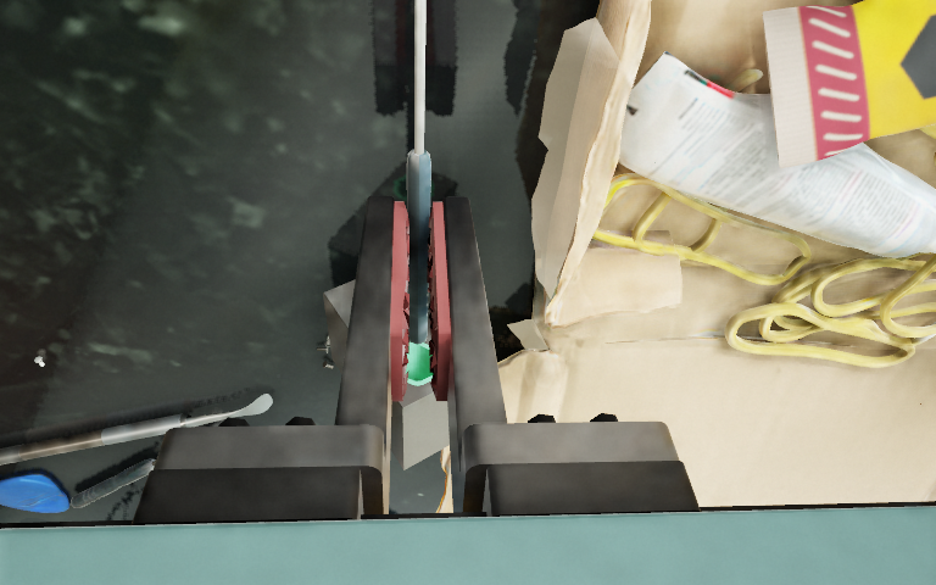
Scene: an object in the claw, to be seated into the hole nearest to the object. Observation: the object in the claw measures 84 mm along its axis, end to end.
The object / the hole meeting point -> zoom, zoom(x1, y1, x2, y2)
zoom(290, 240, 490, 440)
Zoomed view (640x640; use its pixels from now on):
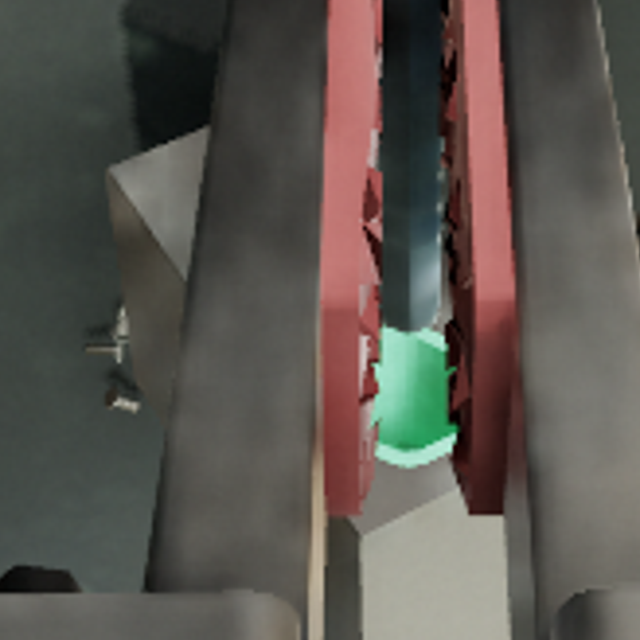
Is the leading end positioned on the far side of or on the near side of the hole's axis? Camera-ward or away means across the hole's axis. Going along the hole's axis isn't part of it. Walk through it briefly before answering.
Leading end at (408, 319), hole at (406, 392)
Gap along the axis ≈ 7.1 mm
Pushed straight in, it lands at (407, 376)
Its miss has a component of 16.2 px to the far side
Scale that way ≈ 10.61 px/mm
Offset = 16.2 / 10.61 = 1.5 mm
Final answer: Far side
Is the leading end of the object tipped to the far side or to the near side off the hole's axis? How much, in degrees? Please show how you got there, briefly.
If it were straight, the object would be seen about 38° from end-on
It's seen about 43° from end-on
Its rear end leans 43 - 38 = 5° to the far side, so its leading end points to the near side
Final answer: Near side, 5°
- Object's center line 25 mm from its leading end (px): (410, 65)
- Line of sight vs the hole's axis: 36°
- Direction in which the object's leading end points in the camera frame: [-0.06, 0.72, 0.69]
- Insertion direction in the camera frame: [-0.06, 0.66, 0.75]
